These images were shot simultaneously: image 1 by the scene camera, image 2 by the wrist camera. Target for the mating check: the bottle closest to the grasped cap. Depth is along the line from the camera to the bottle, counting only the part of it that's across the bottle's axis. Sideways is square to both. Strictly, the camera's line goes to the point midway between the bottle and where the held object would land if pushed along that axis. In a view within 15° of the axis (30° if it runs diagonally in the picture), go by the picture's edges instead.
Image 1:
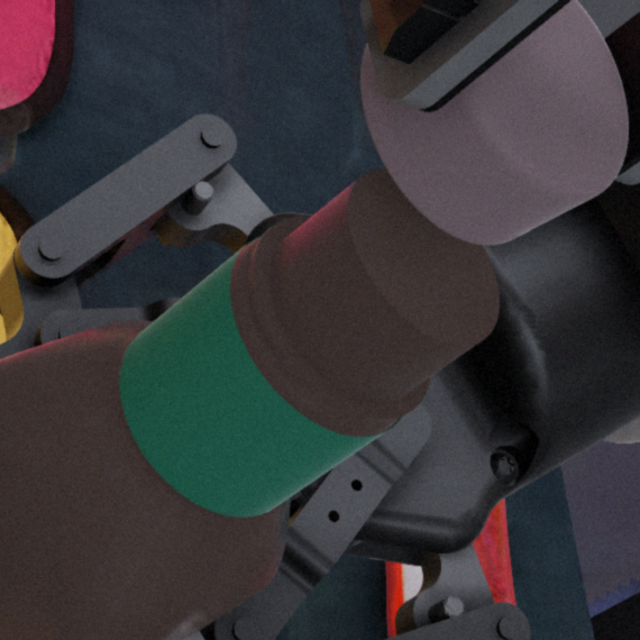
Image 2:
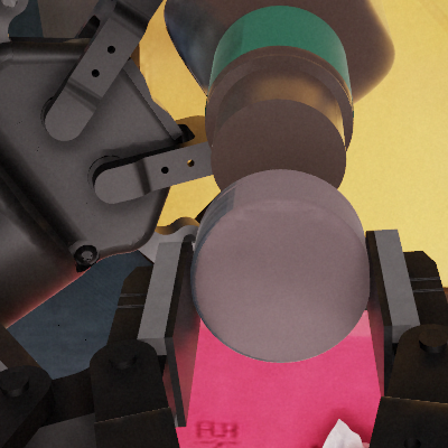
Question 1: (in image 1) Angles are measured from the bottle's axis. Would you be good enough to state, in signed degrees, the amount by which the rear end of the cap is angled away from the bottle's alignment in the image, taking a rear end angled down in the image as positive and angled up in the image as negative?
+8°
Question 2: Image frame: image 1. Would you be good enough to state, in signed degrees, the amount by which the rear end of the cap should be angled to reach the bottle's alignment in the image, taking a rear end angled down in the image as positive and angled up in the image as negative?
-8°
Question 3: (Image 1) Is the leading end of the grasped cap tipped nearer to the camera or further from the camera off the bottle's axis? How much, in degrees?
6 degrees further
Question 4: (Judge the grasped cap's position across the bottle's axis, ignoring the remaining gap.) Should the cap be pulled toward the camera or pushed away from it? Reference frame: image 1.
pulled
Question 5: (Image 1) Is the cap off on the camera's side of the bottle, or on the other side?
the other side
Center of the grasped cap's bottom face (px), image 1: [453, 127]
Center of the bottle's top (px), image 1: [427, 255]
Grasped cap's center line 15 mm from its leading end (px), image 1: [523, 88]
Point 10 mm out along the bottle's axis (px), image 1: [470, 222]
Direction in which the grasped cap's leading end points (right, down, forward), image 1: [-0.70, 0.28, 0.66]
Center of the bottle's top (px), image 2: [278, 162]
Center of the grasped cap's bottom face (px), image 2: [280, 249]
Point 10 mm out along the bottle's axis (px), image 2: [278, 182]
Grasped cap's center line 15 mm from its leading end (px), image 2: [280, 276]
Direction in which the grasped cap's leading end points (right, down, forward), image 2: [0.02, -0.37, 0.93]
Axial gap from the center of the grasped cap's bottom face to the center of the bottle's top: 11.2 mm
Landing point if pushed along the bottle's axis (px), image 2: [280, 225]
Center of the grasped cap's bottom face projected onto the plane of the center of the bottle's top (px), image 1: [406, 165]
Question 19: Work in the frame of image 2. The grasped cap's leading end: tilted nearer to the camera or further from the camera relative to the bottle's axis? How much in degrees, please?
10 degrees further
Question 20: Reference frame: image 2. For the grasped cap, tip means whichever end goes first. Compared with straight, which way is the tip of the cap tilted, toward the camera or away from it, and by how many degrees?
Away from the camera, 10°
